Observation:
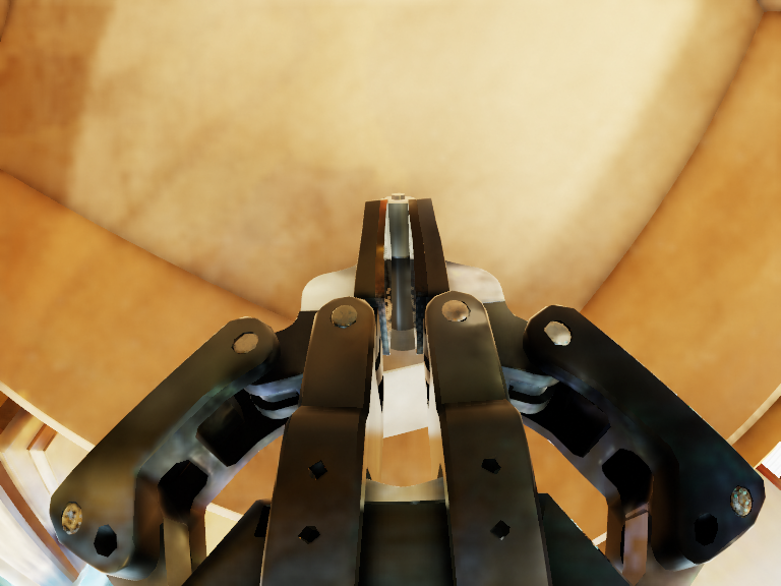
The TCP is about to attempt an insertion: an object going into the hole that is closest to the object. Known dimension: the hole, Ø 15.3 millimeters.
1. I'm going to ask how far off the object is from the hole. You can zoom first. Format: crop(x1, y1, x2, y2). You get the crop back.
crop(300, 200, 510, 410)
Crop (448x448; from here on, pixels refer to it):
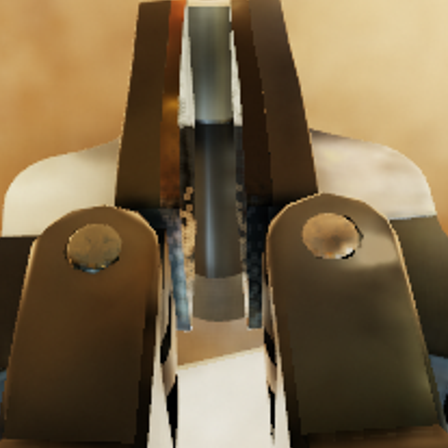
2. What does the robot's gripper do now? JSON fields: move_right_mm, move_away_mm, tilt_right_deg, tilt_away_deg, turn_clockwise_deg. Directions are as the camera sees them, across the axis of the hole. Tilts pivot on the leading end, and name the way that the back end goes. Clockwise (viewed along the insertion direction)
{"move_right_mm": 0.4, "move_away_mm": 2.7, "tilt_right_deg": -1, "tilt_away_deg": 0, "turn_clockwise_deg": 0}
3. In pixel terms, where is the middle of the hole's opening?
[222, 293]
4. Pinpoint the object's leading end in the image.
[218, 264]
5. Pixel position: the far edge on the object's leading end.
[217, 246]
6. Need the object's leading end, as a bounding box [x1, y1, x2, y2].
[185, 246, 251, 282]
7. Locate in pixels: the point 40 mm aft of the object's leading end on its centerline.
[210, 16]
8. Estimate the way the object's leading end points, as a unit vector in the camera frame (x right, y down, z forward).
[0.04, 0.87, 0.48]
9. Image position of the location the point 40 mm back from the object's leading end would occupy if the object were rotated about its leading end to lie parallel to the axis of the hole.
[207, 16]
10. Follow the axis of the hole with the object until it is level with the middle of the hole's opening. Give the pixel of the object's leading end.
[219, 303]
